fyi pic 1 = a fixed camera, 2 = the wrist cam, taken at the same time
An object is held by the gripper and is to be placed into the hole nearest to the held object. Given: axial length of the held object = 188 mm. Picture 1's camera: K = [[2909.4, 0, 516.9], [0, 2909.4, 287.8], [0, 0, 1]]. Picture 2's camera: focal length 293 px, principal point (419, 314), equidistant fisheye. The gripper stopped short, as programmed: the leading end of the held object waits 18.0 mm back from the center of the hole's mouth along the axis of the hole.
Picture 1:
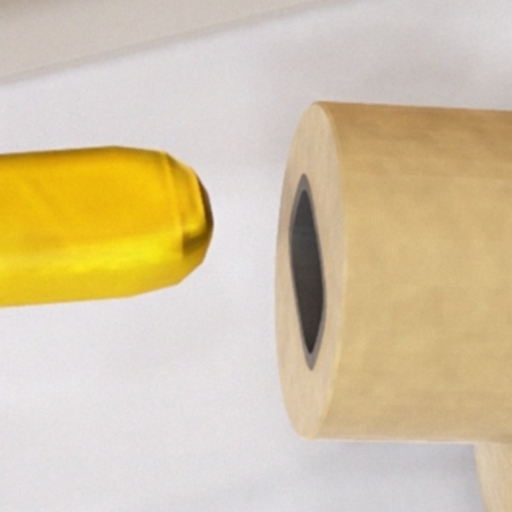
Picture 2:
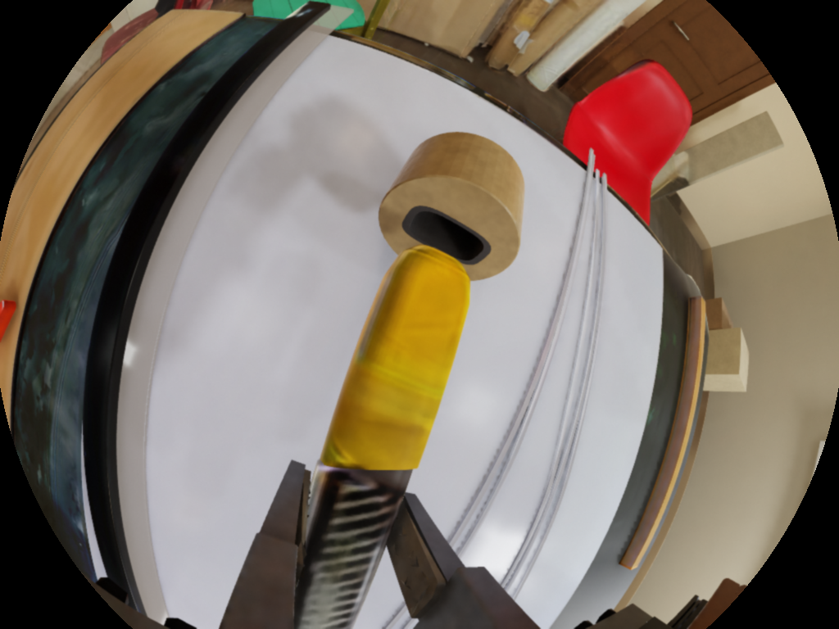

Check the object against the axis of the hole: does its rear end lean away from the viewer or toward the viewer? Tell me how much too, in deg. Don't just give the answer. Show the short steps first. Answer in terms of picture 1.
If it were straight, the object would be seen about 80° from end-on
It's seen about 83° from end-on
Its rear end leans 83 - 80 = 3° away from the viewer, so its leading end points toward the viewer
=> Away, 3°

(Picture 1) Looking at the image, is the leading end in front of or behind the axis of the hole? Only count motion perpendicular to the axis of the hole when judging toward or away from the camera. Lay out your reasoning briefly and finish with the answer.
Picture 1: leading end at (210, 213), hole at (307, 270)
Picture 2: leading end at (439, 253), hole at (446, 237)
Let g be the gap along the axis, d the offset away from picture 1's camera, and s the offset downward in picture 1
s ≈ -9.2 mm
In picture 1 it looks 16.7 mm out along the axis: 0.98 g + 0.2 d = 16.7
In picture 2 it looks -0.4 mm across the axis (right is positive): -0.87 d + 0.5 s = -0.4
Solving: g = 18.0 mm, d = -4.8 mm
=> In front

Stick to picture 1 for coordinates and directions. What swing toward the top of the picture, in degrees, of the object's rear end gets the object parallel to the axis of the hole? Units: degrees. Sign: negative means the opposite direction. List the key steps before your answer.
Leading end at (210, 213)
30 mm back along its center line: (33, 228)
If it were straight, that would be at (33, 206)
The difference has a component of 21.8 px toward the bottom of the picture
At about 5.95 px/mm, that's 21.8 / 5.95 = 3.7 mm
Its rear end leans asin(3.7 / 30) = 7° that way, so its leading end points toward the top of the picture
=> +7
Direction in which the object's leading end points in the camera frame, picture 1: [0.97, -0.09, 0.22]
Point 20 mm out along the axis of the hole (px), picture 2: (433, 275)
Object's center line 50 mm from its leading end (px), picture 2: (392, 399)
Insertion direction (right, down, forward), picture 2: [0.29, -0.84, 0.45]
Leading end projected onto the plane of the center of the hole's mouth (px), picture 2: (451, 219)
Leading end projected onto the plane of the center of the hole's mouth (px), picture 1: (314, 217)
